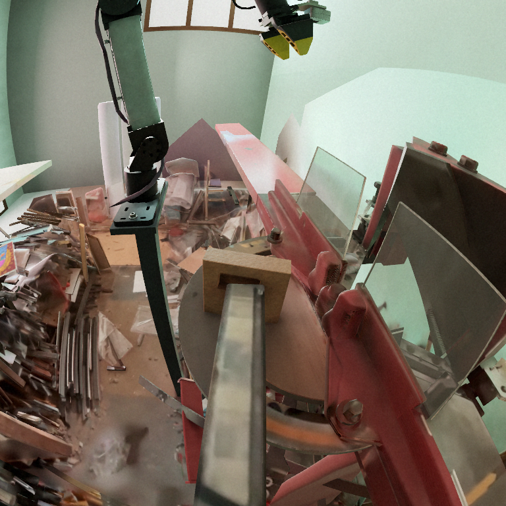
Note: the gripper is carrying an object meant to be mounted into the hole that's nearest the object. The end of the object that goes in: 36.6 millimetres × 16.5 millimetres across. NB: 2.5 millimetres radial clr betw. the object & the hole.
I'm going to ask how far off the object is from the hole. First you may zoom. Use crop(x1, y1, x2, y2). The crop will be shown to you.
crop(200, 260, 360, 420)
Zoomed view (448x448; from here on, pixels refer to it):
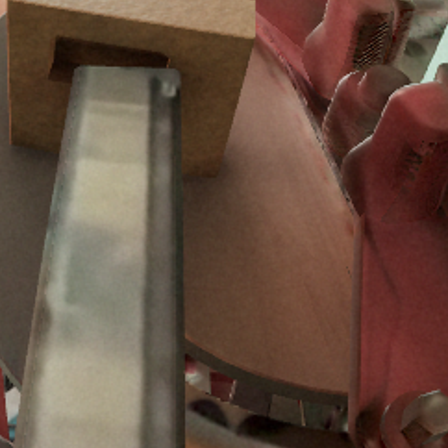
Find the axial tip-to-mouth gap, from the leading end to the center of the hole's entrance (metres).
0.005
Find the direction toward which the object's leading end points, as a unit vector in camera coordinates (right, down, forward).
[-0.04, -0.52, 0.85]
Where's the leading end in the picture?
(125, 85)
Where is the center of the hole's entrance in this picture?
(107, 67)
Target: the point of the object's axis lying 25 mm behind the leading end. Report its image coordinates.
(127, 136)
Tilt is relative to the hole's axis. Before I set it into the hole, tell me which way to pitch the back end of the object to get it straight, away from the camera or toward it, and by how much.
Away from the camera by 5.4°
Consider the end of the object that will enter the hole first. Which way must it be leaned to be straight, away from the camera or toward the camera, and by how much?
Toward the camera, 5.4°
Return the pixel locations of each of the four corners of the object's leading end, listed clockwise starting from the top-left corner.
(72, 65), (180, 68), (175, 104), (72, 101)
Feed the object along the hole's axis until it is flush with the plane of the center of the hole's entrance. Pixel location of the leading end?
(127, 74)
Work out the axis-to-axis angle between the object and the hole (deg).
9.8
